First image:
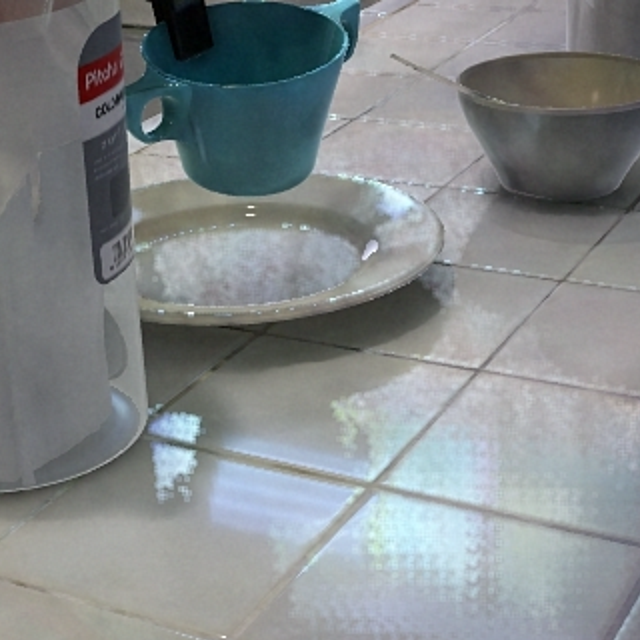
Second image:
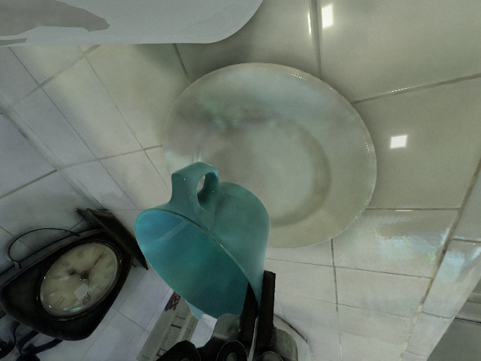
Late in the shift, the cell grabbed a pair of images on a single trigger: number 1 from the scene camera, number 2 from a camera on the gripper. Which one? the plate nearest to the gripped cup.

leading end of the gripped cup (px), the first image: [250, 166]
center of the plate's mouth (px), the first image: [237, 234]
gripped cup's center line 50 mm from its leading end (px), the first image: [247, 70]
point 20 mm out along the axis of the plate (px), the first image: [235, 196]
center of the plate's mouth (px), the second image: [253, 185]
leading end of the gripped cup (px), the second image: [235, 212]
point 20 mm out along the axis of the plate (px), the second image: [247, 198]
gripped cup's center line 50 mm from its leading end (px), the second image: [202, 255]
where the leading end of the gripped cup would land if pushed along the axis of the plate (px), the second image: [247, 189]
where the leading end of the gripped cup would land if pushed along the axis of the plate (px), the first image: [254, 234]
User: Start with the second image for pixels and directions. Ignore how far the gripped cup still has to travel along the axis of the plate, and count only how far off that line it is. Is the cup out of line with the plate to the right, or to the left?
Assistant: left
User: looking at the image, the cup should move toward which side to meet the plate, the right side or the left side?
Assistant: the right side
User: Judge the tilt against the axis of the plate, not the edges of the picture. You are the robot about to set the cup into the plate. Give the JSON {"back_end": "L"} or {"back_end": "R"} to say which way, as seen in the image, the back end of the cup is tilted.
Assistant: {"back_end": "L"}
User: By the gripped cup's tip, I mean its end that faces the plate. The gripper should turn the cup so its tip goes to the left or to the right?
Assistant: So the tip goes to the left.
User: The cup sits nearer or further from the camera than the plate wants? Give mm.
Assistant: Further, 7.7 mm.
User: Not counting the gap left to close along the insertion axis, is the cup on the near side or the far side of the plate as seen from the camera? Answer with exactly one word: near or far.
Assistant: far
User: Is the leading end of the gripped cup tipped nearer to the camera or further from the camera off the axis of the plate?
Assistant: further
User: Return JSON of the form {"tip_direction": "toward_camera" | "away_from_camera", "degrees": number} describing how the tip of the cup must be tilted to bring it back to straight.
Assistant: {"tip_direction": "toward_camera", "degrees": 2}
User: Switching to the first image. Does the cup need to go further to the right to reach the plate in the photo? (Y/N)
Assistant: N
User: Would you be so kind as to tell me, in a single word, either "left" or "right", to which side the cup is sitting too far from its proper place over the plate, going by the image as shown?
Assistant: right
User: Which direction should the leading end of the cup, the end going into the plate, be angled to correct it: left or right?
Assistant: right
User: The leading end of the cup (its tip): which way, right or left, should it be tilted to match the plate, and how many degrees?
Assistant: Right, 2°
